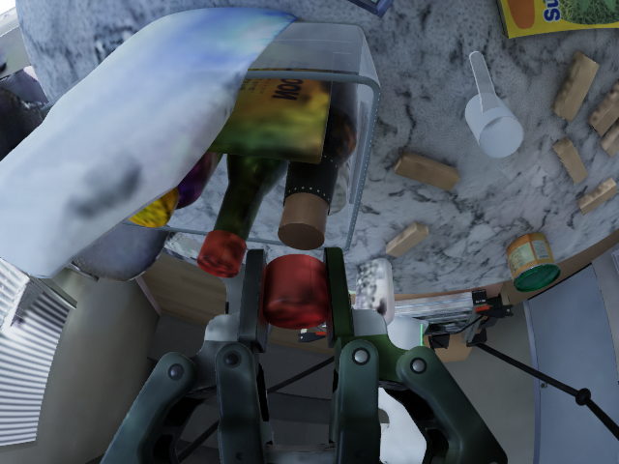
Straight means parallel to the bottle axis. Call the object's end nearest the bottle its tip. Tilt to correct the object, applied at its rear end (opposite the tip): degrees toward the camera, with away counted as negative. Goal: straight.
-9°
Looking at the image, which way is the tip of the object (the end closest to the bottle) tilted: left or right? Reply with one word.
left
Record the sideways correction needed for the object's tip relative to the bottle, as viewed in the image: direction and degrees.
Right, 8°
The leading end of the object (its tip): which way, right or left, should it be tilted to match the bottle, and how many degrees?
Right, 8°
